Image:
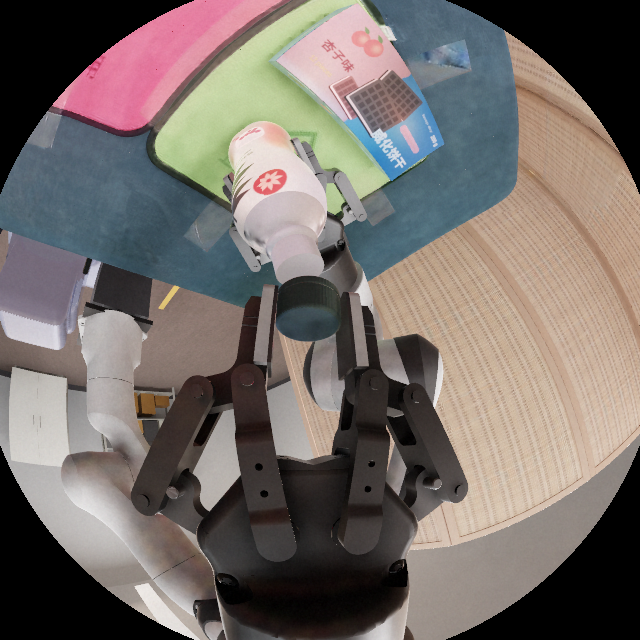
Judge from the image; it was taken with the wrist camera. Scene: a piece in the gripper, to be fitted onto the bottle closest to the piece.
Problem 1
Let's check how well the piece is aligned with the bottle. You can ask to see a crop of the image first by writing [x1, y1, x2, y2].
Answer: [250, 210, 370, 330]
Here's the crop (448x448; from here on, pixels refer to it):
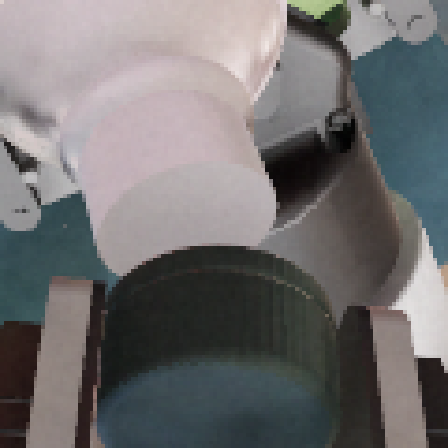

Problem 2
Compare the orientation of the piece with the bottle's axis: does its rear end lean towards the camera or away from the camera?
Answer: Towards

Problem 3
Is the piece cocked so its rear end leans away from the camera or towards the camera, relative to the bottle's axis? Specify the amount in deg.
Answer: Towards, 11°

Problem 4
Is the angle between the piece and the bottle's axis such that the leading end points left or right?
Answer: Right

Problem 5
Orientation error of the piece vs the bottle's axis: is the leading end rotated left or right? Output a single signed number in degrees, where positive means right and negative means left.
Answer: 13

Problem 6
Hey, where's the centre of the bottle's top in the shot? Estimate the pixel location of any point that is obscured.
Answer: (188, 228)

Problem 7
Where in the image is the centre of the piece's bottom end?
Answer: (217, 326)

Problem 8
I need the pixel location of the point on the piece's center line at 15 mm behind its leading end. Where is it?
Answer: (218, 418)

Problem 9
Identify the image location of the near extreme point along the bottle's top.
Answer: (169, 169)

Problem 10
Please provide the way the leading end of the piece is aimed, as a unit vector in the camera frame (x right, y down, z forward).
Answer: [-0.04, -0.82, 0.57]

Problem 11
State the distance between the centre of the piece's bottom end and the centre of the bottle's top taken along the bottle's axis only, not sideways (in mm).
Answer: 17 mm

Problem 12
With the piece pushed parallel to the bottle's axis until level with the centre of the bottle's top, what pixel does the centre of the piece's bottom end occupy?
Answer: (185, 230)

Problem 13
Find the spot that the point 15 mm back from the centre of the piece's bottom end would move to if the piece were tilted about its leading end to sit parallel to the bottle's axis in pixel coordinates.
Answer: (248, 423)
